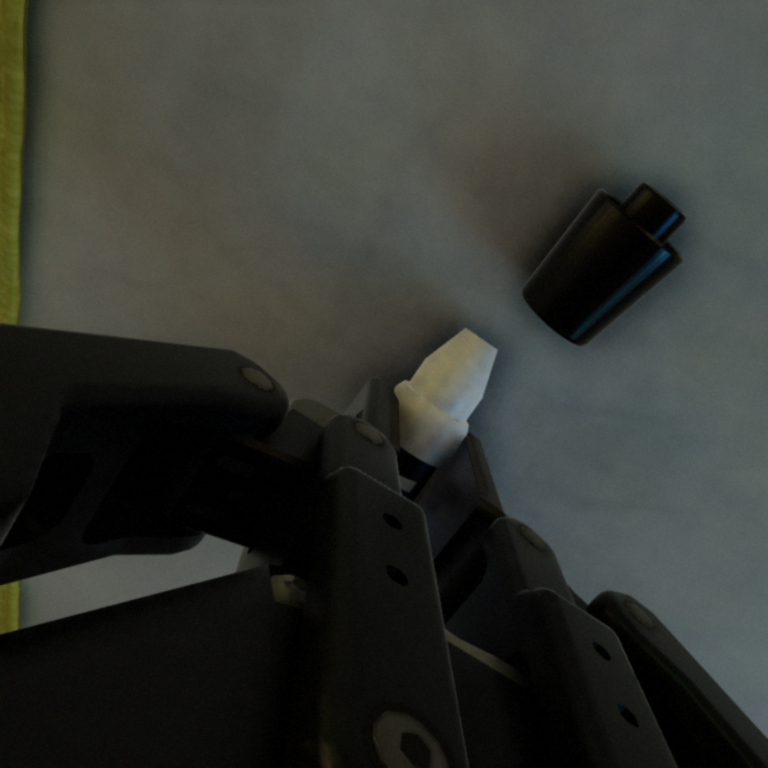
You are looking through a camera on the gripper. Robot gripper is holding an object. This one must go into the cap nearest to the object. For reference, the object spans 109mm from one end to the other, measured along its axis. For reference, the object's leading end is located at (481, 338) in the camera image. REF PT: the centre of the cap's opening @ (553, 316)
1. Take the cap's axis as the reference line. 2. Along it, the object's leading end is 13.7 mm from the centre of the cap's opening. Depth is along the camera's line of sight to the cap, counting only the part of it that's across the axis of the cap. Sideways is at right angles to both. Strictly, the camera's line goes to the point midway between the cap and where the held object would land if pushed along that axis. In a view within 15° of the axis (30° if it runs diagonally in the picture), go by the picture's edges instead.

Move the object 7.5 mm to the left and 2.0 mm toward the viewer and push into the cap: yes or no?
No. That move goes the wrong way. Swing the object's rear end 7 degrees to the left and 19 degrees away from the viewer, pivoting on its leading end. Move the object 7.5 mm to the right and 2.0 mm toward the viewer. Then slide it straight in.
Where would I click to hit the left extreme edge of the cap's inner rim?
(525, 291)
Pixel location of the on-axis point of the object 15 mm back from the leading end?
(440, 397)
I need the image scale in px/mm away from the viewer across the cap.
1.2
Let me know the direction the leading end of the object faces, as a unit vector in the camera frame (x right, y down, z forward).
[0.56, -0.82, -0.14]
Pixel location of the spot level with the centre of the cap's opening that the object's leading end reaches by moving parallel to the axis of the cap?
(526, 289)
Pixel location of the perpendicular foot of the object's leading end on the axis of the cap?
(506, 365)
